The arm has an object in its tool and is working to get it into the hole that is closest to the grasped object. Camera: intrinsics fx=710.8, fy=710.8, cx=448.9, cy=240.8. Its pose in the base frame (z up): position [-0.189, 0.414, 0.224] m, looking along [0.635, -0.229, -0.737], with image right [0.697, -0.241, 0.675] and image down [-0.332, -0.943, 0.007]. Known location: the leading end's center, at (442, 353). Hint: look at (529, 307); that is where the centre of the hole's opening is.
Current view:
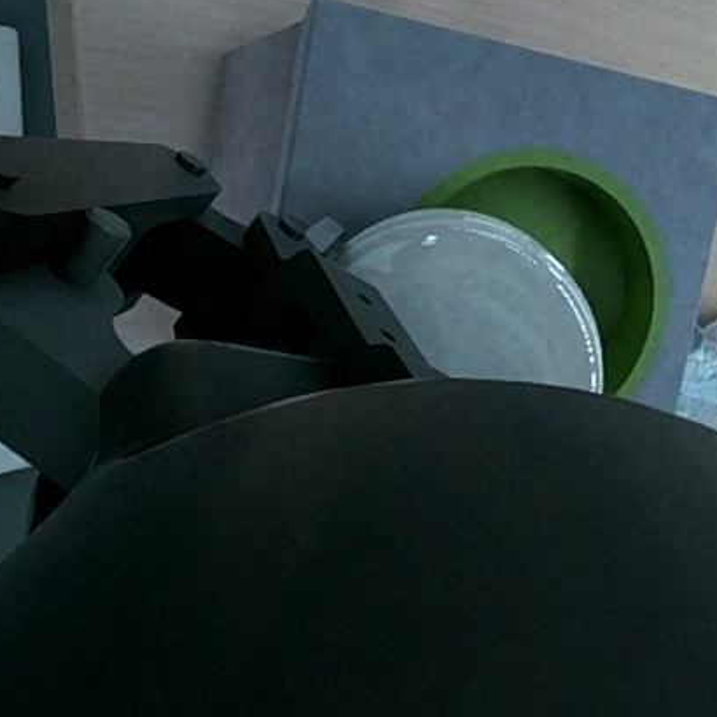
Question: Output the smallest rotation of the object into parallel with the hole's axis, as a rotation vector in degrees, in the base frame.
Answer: [4, 14, 1]
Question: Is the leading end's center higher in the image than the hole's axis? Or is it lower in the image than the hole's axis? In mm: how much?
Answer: 7.1 mm lower
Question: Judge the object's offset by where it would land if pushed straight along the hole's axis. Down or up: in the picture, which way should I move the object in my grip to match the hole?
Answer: up
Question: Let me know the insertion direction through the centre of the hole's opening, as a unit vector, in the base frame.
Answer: [0.46, -0.03, -0.89]
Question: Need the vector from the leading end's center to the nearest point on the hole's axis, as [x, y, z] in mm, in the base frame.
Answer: [24.7, -0.1, 12.8]
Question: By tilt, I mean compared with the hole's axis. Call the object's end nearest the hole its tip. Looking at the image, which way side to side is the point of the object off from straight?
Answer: Right
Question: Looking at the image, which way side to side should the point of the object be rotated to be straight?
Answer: Left
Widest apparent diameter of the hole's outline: 282 px
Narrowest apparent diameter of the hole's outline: 256 px
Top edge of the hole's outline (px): (531, 165)
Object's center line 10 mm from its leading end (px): (442, 366)
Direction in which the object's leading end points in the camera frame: [-0.02, -0.13, 0.99]
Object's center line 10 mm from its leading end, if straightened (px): (453, 366)
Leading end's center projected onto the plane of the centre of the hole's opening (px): (430, 341)
